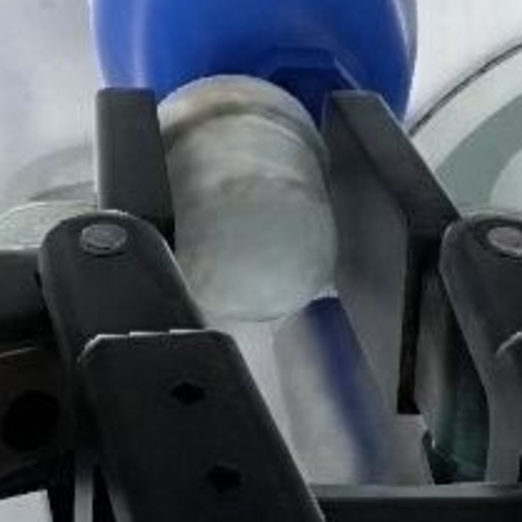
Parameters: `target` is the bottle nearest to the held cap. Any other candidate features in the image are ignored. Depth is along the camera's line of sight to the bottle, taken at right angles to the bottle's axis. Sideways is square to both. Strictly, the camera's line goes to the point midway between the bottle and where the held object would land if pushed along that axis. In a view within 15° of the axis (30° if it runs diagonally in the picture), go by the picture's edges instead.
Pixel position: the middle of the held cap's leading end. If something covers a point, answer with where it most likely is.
[227, 161]
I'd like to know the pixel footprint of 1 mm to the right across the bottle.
7.6
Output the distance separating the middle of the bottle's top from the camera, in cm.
18.3 cm
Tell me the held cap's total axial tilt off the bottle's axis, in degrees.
0 degrees
